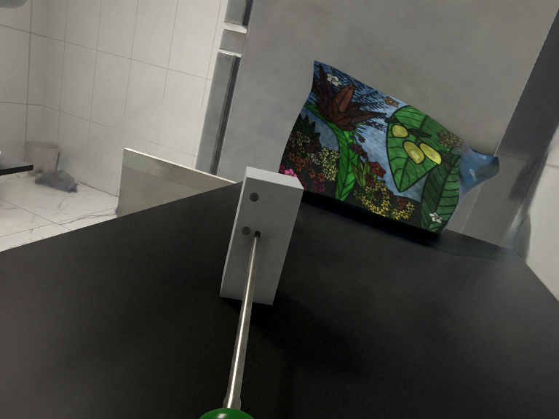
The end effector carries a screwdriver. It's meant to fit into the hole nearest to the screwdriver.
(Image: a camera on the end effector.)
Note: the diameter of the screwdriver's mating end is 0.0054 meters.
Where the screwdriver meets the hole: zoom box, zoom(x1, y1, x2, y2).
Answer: zoom(210, 180, 310, 280)
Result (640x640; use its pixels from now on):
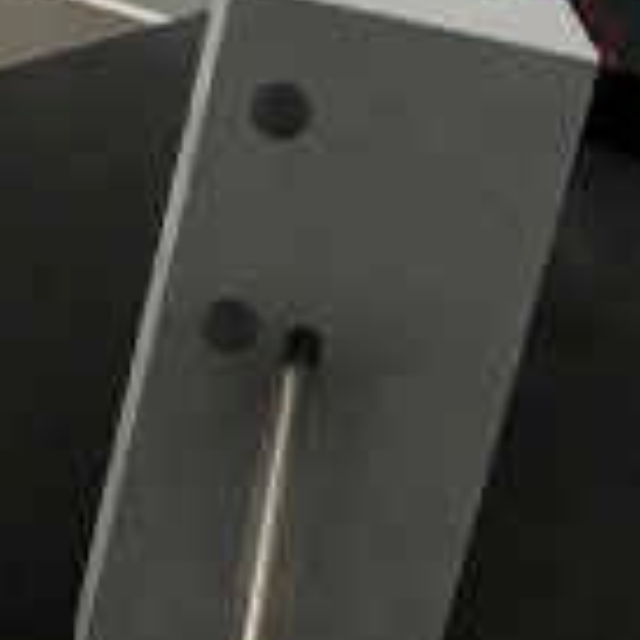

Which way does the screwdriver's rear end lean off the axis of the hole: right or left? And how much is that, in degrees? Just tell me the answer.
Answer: 6° left

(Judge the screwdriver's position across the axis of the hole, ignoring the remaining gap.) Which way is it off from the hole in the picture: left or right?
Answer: Right

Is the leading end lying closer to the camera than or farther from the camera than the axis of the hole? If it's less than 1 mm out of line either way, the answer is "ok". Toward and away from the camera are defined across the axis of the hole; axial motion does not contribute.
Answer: ok

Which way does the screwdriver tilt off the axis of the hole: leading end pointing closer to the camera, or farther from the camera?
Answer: Closer

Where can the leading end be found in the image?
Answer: (305, 328)

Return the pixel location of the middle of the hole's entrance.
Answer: (230, 325)

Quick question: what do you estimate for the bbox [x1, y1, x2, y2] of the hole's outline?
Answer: [200, 298, 260, 353]

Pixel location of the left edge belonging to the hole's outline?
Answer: (200, 327)

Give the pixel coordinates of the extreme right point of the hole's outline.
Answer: (260, 324)

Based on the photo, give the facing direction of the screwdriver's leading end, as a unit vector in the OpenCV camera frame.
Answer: [0.02, -0.41, 0.91]

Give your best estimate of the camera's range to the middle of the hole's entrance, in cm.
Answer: 26.9 cm

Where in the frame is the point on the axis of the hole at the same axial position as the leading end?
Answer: (230, 332)

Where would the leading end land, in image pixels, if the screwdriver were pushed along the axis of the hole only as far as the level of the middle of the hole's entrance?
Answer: (304, 321)
